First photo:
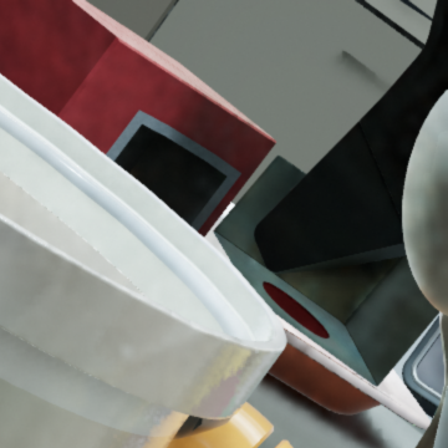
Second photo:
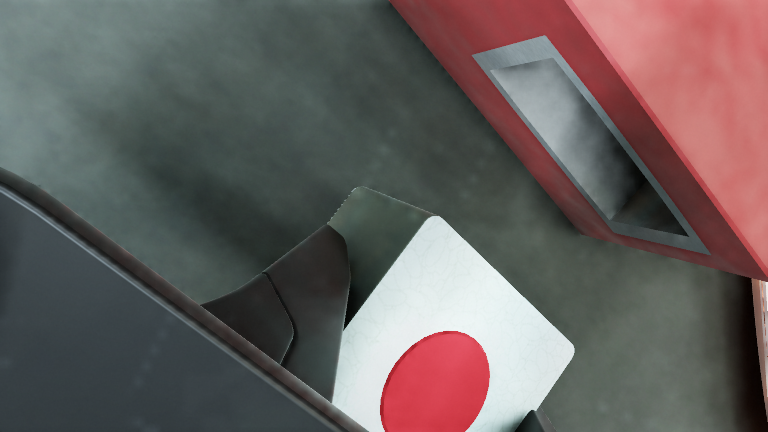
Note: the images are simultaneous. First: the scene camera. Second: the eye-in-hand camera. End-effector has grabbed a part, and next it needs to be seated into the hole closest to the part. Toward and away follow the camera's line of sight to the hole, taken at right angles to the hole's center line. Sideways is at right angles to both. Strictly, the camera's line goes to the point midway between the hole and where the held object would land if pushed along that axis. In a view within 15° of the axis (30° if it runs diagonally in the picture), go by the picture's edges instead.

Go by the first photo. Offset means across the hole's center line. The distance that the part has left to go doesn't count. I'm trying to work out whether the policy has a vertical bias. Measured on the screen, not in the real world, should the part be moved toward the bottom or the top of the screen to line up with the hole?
Bottom

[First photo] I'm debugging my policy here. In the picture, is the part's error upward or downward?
Upward

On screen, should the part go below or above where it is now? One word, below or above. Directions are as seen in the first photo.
below

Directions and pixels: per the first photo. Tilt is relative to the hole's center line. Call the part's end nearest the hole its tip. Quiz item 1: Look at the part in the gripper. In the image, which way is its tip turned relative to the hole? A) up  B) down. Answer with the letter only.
B

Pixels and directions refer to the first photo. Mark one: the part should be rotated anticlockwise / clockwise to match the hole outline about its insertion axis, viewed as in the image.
anticlockwise

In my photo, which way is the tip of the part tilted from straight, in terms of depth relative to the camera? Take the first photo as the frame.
Toward the camera

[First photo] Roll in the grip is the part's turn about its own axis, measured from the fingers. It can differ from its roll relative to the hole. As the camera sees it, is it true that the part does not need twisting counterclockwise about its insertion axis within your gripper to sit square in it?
No

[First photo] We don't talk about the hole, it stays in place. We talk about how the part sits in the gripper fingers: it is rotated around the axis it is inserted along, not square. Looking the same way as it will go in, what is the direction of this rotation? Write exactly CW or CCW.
CW

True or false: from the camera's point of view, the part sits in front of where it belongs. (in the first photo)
True

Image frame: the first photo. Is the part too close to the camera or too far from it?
Too close

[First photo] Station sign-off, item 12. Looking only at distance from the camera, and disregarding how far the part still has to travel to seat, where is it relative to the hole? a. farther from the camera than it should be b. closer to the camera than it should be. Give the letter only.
b
